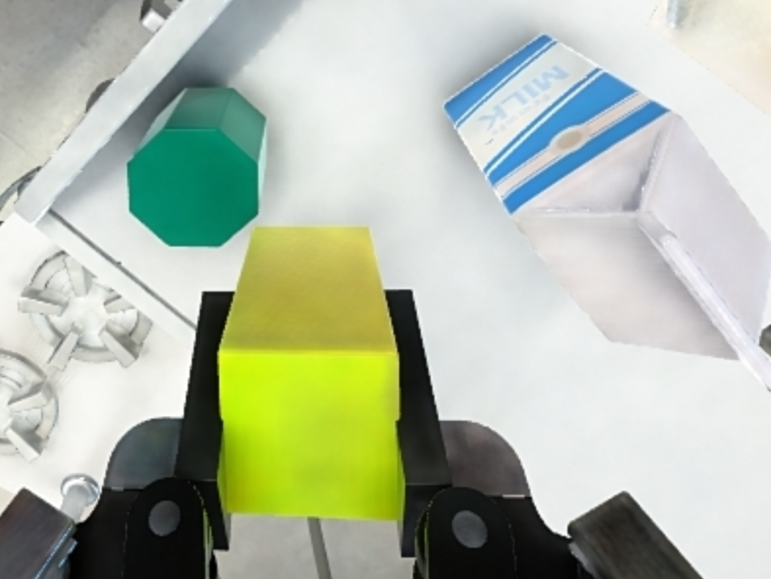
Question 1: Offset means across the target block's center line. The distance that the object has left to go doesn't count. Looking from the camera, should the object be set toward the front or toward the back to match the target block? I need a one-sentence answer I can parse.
It should be set toward the front.

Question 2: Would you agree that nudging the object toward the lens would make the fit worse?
No

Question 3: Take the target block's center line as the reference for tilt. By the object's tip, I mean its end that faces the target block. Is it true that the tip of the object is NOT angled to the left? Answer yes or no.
yes

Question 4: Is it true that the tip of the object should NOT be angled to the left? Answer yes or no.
no

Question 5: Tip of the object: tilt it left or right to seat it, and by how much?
Left by 2°

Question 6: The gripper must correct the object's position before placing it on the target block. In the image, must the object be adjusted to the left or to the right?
To the left

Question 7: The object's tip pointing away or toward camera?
away

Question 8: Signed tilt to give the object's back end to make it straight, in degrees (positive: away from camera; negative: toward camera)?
+9°
